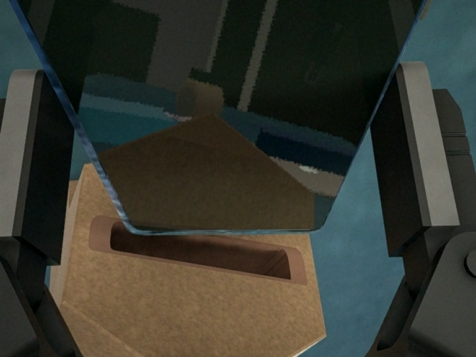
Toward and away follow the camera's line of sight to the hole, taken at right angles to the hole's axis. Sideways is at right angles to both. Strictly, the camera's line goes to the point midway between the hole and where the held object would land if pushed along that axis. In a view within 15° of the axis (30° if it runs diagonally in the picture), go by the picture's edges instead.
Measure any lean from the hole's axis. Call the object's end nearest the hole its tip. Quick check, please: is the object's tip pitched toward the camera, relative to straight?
No

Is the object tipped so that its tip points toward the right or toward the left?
Its tip points toward the right.

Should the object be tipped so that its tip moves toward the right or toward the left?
Its tip should move toward the left.

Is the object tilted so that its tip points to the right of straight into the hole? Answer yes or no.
yes
